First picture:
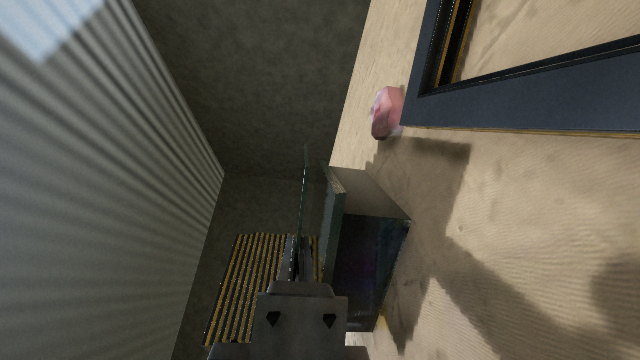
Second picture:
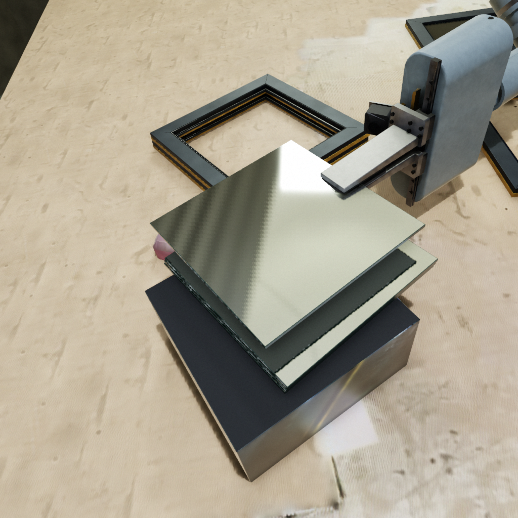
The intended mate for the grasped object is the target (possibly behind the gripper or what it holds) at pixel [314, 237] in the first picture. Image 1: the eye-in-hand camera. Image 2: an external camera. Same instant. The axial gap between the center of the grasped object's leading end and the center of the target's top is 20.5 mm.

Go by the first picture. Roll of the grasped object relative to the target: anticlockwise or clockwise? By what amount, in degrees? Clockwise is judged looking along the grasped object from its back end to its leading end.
1° clockwise

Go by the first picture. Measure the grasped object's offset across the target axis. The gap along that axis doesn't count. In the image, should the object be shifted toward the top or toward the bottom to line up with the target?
Toward the bottom

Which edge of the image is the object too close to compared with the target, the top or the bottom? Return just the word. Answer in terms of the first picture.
top

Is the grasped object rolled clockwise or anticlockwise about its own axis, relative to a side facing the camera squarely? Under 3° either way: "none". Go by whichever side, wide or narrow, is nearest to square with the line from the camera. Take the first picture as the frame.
clockwise

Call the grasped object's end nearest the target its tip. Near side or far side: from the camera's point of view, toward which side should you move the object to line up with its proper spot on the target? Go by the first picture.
Far side

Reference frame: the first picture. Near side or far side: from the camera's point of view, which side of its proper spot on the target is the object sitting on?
Near side
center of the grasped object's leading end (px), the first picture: x=299, y=221
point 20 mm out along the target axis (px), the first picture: x=297, y=235
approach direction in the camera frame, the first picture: [0.99, 0.11, 0.11]
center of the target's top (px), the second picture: x=295, y=258
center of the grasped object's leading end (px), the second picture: x=280, y=226
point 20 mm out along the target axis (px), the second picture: x=293, y=242
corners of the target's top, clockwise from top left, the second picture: x=163, y=257, x=300, y=170, x=438, y=258, x=287, y=388
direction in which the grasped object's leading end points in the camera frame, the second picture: [0.12, 0.64, 0.76]
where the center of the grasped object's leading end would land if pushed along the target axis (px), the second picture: x=282, y=242
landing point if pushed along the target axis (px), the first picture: x=317, y=222
